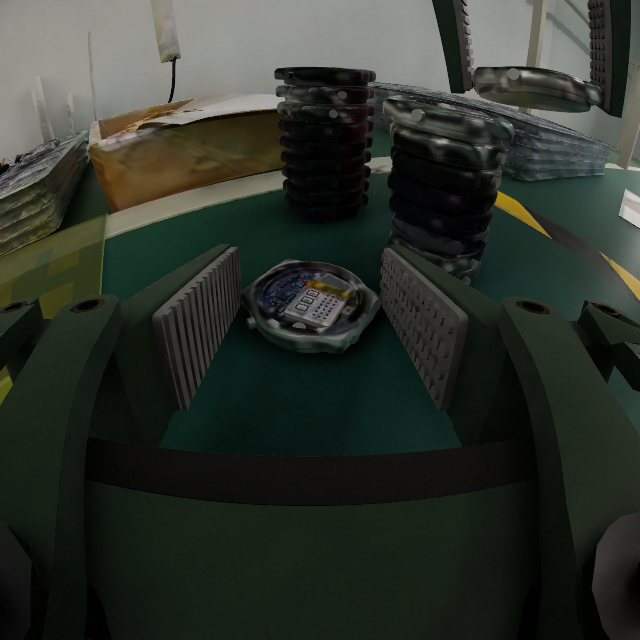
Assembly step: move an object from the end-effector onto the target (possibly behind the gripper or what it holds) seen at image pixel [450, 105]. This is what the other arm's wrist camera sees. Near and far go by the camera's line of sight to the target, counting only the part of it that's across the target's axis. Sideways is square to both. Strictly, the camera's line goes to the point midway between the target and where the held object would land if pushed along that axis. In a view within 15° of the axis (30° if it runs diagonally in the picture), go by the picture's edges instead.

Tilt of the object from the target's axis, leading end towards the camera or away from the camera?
Towards

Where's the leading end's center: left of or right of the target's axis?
Right

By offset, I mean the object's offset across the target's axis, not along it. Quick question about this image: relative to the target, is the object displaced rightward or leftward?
It's displaced rightward.

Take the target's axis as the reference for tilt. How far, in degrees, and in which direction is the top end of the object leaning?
11° to the left

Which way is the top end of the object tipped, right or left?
It's tipped left.
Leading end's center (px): (534, 103)
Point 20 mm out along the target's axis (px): (457, 54)
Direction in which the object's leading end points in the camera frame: [0.07, 0.86, 0.51]
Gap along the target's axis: 9.4 mm
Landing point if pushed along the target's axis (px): (530, 126)
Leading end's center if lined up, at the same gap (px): (454, 81)
